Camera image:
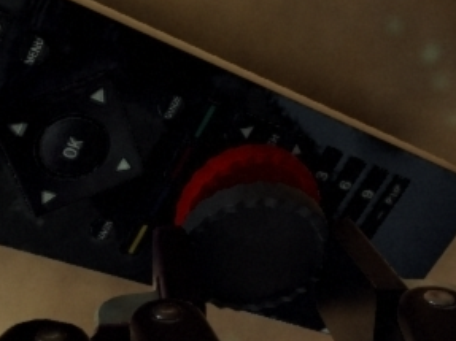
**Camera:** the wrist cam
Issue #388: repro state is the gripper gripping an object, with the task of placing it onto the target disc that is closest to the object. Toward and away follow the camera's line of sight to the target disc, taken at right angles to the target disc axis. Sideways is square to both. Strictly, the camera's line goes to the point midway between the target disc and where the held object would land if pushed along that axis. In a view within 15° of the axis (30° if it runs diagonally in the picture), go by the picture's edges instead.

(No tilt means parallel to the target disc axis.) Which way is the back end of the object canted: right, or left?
It's canted left.
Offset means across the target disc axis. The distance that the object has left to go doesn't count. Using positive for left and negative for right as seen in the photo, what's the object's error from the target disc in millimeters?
+2.9 mm
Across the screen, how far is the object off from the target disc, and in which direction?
2.9 mm to the left
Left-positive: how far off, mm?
2.9 mm
